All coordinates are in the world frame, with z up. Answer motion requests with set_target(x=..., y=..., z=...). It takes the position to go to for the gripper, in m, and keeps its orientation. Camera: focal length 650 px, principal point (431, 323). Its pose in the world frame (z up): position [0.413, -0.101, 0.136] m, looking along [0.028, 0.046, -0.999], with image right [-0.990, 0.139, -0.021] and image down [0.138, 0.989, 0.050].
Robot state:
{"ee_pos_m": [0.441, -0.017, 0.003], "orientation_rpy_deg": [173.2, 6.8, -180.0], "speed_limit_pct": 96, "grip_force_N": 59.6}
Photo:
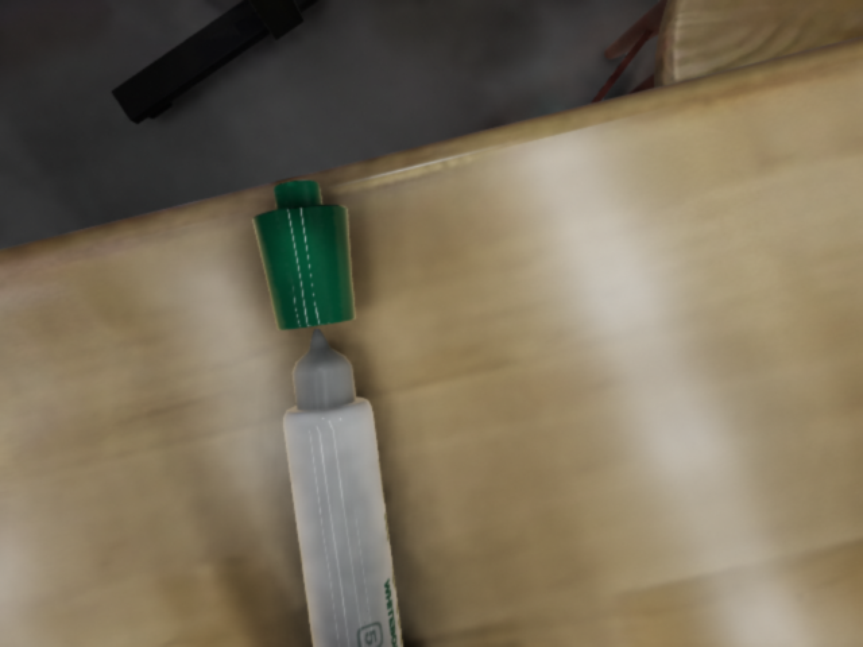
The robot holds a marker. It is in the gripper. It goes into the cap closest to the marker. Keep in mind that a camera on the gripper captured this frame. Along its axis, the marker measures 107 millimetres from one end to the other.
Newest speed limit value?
96%
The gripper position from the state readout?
[0.441, -0.017, 0.003]
